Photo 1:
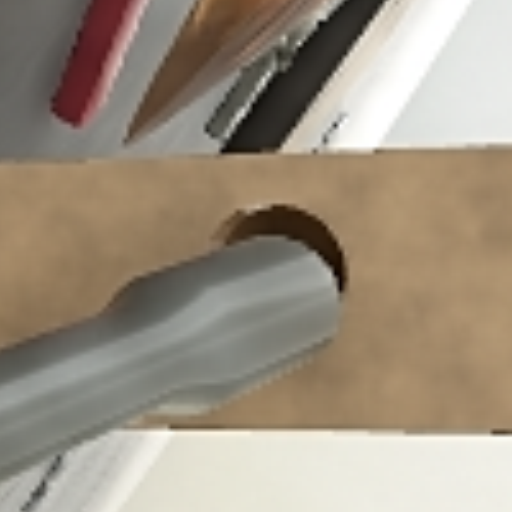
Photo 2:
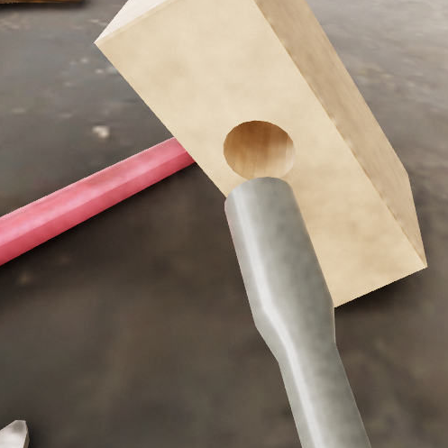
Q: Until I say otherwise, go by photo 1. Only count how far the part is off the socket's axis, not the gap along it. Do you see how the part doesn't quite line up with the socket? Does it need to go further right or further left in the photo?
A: It needs to go further left.

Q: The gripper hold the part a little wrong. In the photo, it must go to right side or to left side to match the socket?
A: Left side

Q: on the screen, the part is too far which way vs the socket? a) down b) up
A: a

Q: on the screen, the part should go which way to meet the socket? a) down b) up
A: b

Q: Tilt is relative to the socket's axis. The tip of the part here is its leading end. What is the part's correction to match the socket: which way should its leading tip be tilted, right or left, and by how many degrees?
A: Left, 20.0 degrees

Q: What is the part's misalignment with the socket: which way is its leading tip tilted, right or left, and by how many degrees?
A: Right, 20.0 degrees

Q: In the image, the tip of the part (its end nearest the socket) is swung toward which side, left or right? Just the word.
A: right

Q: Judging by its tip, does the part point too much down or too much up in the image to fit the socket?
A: up
